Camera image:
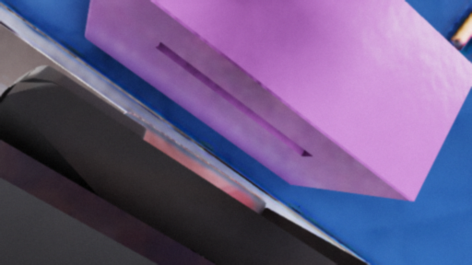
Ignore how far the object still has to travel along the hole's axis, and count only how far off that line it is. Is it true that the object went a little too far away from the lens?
Yes

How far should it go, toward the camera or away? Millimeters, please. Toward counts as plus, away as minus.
+6.6 mm

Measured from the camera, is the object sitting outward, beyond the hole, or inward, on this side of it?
Outward
